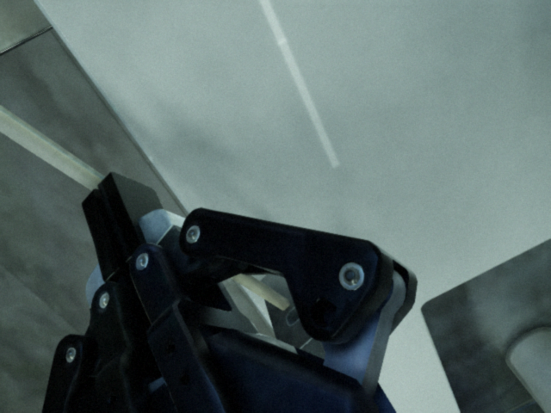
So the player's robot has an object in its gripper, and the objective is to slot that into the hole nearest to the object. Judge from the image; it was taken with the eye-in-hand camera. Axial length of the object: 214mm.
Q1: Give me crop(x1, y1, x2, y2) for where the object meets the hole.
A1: crop(230, 260, 330, 360)
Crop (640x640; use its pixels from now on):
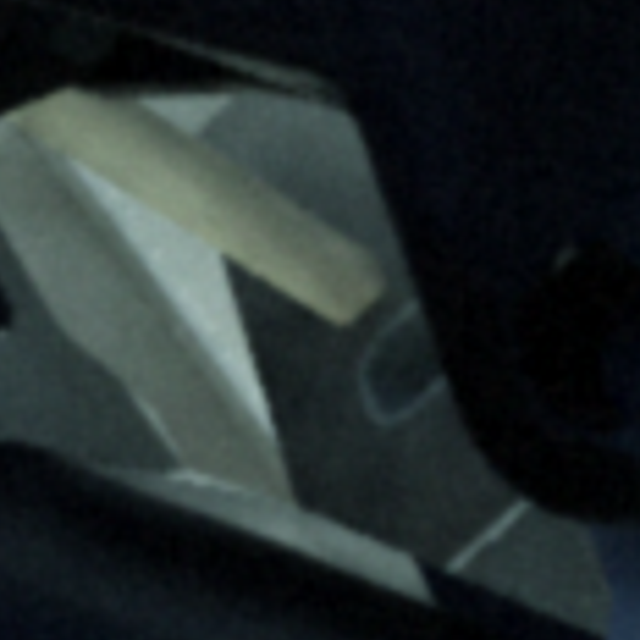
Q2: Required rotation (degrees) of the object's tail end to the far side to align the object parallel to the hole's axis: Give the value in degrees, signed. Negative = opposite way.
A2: 1
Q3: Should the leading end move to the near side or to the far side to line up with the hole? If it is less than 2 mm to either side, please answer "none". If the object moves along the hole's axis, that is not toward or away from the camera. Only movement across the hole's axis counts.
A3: near side
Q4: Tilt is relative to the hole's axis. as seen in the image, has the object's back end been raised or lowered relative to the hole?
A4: it's been raised.
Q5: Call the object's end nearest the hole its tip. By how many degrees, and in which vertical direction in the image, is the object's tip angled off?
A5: 3° down
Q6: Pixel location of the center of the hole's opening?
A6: (410, 358)
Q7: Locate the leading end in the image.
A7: (355, 290)
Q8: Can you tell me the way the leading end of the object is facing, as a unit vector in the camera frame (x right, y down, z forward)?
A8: [0.66, 0.54, 0.52]
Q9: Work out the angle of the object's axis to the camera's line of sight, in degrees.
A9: 51 degrees
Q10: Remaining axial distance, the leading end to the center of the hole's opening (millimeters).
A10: 3.7 mm
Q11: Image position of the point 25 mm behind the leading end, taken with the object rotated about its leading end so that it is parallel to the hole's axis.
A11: (109, 149)
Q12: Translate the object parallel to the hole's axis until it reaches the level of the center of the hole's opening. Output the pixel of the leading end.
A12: (389, 309)
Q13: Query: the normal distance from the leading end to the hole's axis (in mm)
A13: 5.4 mm
